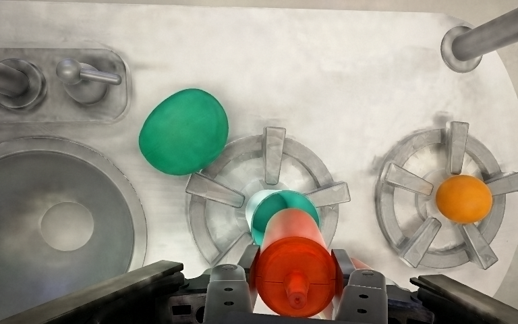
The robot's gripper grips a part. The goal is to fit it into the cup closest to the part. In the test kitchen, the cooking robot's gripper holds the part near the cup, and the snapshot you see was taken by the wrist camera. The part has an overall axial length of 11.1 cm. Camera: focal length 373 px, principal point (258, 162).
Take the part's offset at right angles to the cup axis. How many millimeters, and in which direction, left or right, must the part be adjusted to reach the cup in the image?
1 mm, left
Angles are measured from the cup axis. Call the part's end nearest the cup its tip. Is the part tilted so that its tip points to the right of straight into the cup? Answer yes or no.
yes
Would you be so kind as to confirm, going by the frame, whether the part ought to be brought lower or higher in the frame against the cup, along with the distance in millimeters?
Higher, 4 mm
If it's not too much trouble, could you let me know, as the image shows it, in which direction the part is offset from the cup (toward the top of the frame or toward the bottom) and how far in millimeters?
Toward the bottom of the frame, 4 mm
